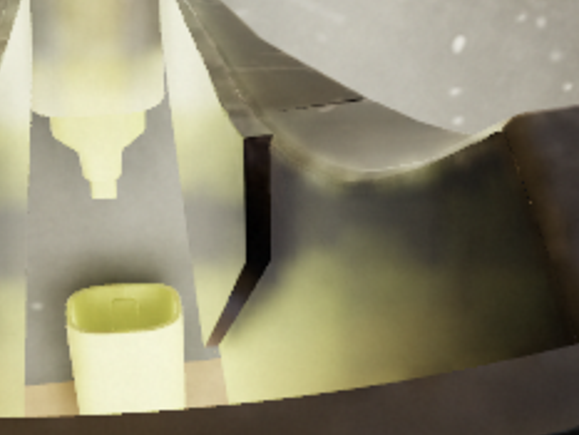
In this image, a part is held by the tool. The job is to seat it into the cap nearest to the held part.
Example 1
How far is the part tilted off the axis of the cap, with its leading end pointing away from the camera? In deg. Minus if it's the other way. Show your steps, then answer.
If it were straight, the part would be seen about 55° from end-on
It's seen about 52° from end-on
Its tail end leans 55 - 52 = 3° closer to the camera, so its leading end points farther from the camera
Answer: 3

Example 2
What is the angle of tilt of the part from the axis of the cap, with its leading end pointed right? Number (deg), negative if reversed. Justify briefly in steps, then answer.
Leading end at (104, 196)
30 mm back along its center line: (92, 57)
If it were straight, that would be at (91, 53)
The difference has a component of 1.5 px right
At about 5.88 px/mm, that's 1.5 / 5.88 = 0.3 mm
Its tail end leans asin(0.3 / 30) = 1° that way, so its leading end points left
Answer: -1

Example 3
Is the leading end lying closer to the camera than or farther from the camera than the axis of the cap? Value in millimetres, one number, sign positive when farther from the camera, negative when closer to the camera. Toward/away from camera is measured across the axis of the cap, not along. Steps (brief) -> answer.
Leading end at (104, 196), cap at (123, 308)
Gap along the axis ≈ 30.8 mm
Pushed straight in, it lands at (115, 317)
Its miss has a component of 9.1 px closer to the camera
Scale that way ≈ 3.19 px/mm
Offset = 9.1 / 3.19 = 2.9 mm
Answer: -2.9
